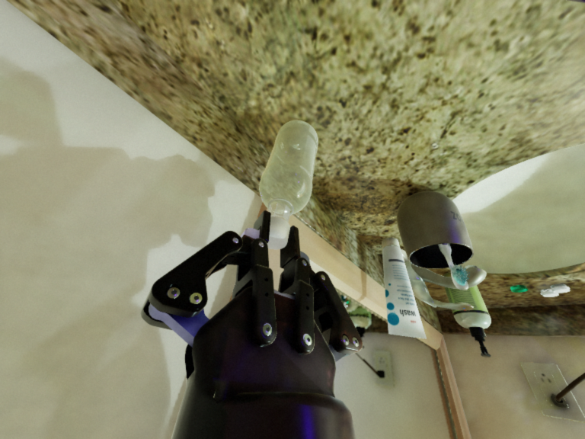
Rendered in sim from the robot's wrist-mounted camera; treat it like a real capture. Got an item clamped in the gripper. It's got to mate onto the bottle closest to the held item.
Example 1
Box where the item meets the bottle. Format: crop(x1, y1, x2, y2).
crop(220, 160, 320, 260)
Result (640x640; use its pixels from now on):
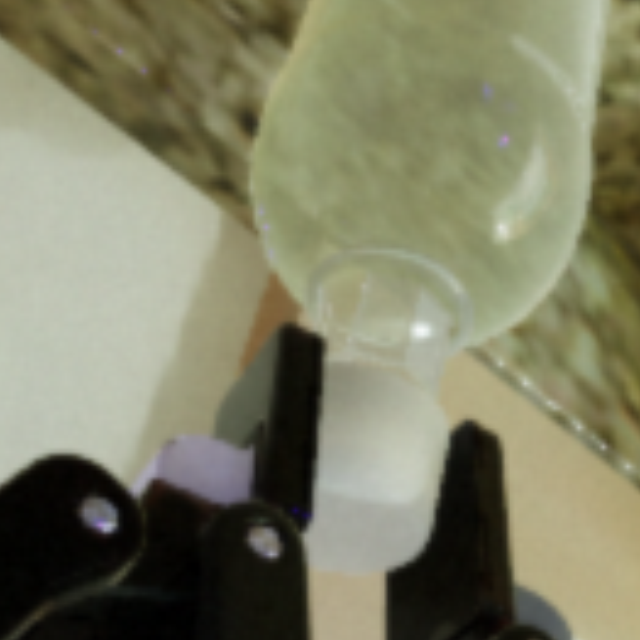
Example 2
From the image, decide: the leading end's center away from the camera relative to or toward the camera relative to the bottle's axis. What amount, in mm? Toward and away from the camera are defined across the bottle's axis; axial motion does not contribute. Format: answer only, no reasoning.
3 mm toward
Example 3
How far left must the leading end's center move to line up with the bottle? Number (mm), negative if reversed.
-1
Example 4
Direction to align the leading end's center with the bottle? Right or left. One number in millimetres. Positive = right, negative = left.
+1
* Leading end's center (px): [357, 421]
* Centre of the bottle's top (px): [367, 394]
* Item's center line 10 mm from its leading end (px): [344, 475]
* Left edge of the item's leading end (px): [265, 399]
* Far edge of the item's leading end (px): [345, 471]
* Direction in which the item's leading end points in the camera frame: [0.13, -0.77, 0.62]
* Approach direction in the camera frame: [0.15, -0.78, 0.61]
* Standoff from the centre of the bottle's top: 8 mm
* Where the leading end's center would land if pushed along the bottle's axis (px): [367, 381]
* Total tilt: 1°
